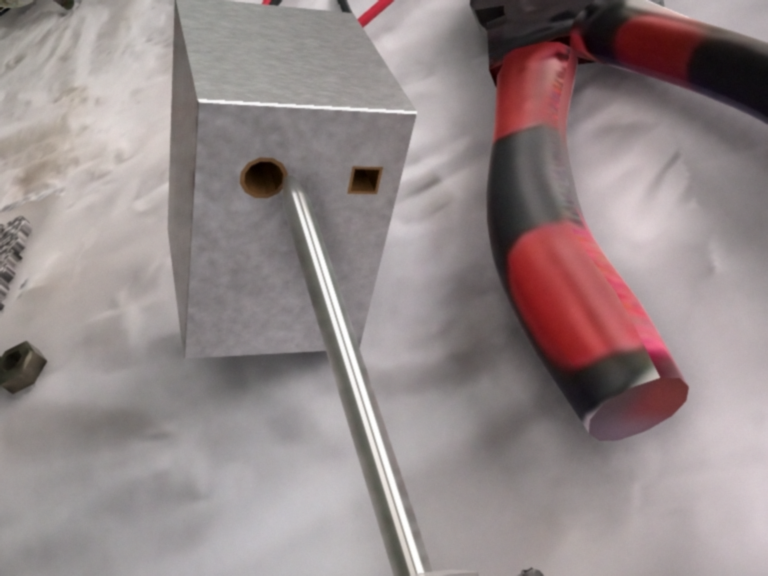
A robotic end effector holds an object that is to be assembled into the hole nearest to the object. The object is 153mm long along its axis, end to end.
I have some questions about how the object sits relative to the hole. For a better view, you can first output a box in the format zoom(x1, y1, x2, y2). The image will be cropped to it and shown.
zoom(200, 110, 370, 280)
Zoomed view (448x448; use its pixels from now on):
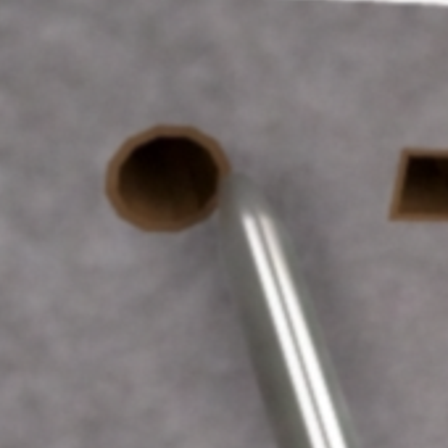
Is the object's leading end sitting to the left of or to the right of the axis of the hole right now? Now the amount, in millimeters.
4 mm right
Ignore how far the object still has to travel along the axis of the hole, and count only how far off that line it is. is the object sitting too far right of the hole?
yes
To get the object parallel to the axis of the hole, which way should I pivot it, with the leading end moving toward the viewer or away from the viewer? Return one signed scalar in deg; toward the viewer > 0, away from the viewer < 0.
-9.8
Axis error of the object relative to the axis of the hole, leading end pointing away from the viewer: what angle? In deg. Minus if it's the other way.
-9.8
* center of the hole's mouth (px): [168, 179]
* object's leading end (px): [235, 185]
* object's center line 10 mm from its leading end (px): [267, 286]
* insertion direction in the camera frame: [-0.27, -0.64, 0.72]
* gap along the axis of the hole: 3 mm
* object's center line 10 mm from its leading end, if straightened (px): [263, 267]
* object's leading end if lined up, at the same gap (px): [175, 203]
